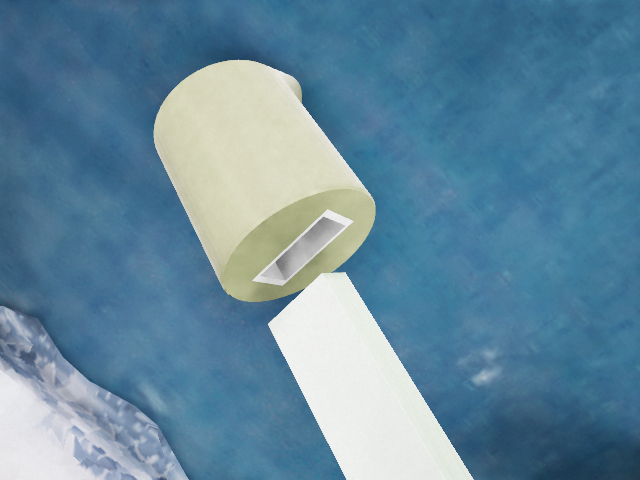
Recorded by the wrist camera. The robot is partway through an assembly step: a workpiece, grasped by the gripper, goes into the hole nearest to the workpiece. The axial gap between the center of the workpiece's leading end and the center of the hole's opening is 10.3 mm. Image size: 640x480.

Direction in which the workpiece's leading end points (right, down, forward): [-0.48, -0.78, 0.41]
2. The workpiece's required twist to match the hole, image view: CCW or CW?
CW
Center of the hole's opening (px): (303, 250)
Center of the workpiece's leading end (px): (306, 298)
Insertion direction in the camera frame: [-0.48, -0.74, 0.46]
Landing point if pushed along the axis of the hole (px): (285, 262)
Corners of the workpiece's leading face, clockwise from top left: (267, 324), (321, 273), (345, 272), (292, 320)
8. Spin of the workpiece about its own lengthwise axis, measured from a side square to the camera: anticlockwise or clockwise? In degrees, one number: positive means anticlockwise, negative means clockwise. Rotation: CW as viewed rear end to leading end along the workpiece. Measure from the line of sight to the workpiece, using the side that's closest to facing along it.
+36
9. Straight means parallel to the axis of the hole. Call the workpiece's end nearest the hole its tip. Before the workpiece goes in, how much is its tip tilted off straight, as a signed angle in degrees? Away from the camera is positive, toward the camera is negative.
-3°
